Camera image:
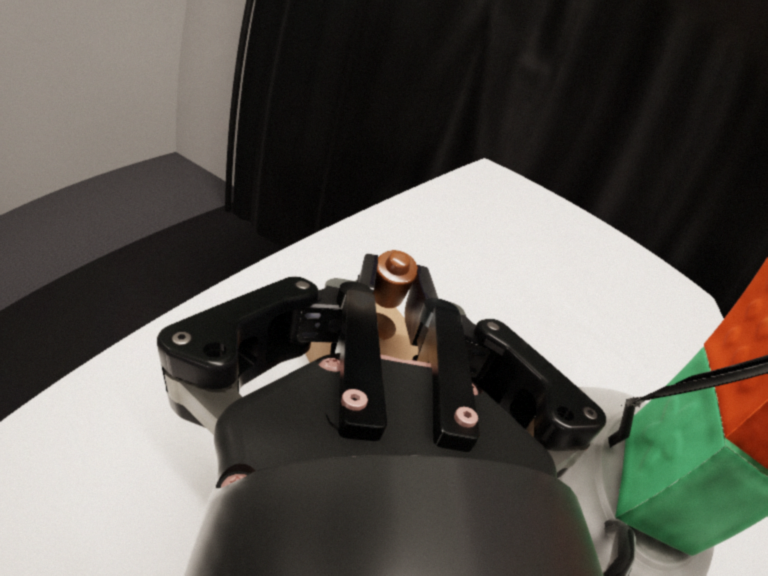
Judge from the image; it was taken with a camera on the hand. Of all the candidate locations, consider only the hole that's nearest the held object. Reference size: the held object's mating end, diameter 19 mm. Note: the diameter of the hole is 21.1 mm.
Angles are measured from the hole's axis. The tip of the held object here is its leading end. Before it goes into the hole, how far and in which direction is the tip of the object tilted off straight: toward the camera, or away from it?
17° away from the camera
